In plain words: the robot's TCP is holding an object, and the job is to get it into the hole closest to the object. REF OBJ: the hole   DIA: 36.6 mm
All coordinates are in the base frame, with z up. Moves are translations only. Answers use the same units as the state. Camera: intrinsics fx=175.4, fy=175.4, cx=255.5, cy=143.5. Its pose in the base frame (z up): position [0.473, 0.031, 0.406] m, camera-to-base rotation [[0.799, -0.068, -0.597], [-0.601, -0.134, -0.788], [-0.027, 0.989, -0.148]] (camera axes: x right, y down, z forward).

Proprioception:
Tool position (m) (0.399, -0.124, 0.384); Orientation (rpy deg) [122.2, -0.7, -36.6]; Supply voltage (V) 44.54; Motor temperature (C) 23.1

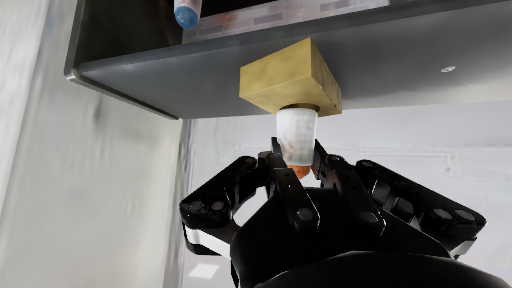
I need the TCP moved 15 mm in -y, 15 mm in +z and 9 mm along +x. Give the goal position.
(0.408, -0.139, 0.399)

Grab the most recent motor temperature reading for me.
23.1 C
